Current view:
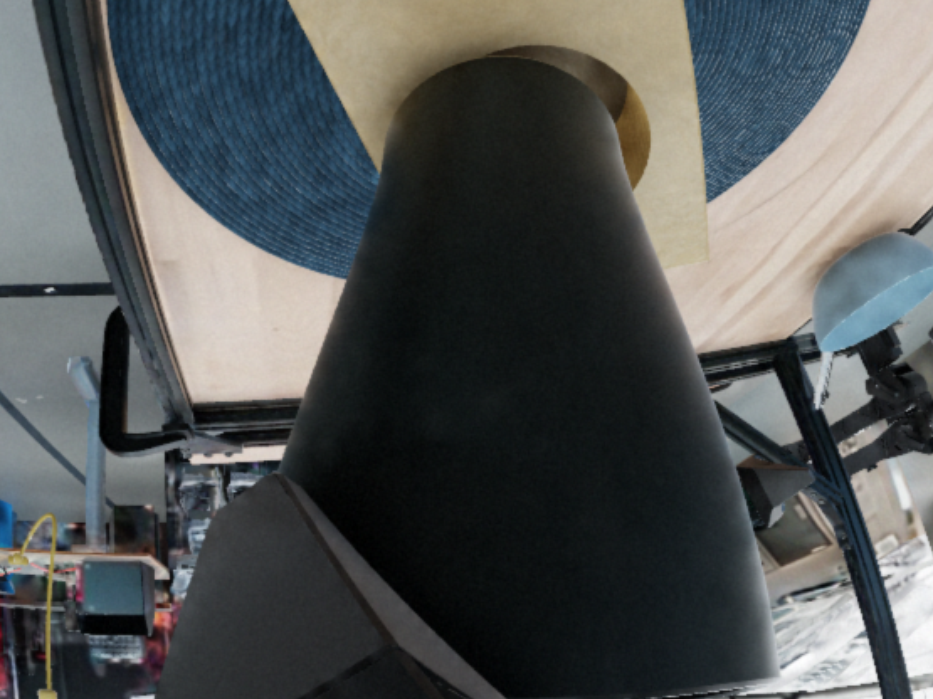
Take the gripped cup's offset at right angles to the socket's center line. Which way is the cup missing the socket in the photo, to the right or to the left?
It's missing it to the left.
